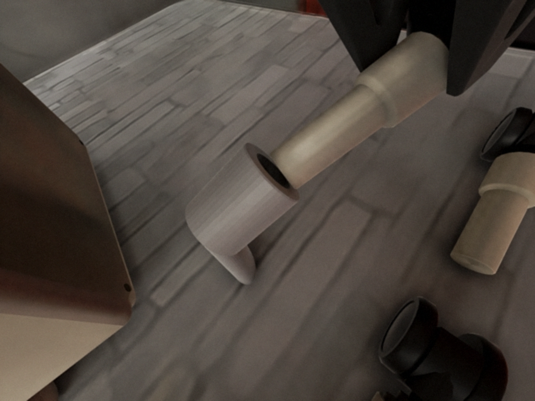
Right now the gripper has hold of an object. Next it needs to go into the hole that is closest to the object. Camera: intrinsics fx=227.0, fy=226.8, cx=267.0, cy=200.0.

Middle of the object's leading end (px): (282, 172)
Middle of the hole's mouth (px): (273, 171)
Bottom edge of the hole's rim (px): (290, 188)
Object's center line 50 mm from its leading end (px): (409, 76)
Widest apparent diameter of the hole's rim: 47 px
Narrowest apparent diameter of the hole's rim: 11 px
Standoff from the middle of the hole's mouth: 1.7 mm
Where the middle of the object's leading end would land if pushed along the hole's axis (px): (278, 175)
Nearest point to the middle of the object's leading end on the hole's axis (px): (277, 167)

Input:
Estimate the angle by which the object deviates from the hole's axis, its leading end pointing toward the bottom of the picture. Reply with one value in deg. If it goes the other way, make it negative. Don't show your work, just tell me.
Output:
-6

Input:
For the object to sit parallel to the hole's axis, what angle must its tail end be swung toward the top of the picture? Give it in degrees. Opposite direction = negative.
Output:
6

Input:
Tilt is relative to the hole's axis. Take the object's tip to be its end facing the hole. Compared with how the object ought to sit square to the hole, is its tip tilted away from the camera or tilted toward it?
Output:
Toward it
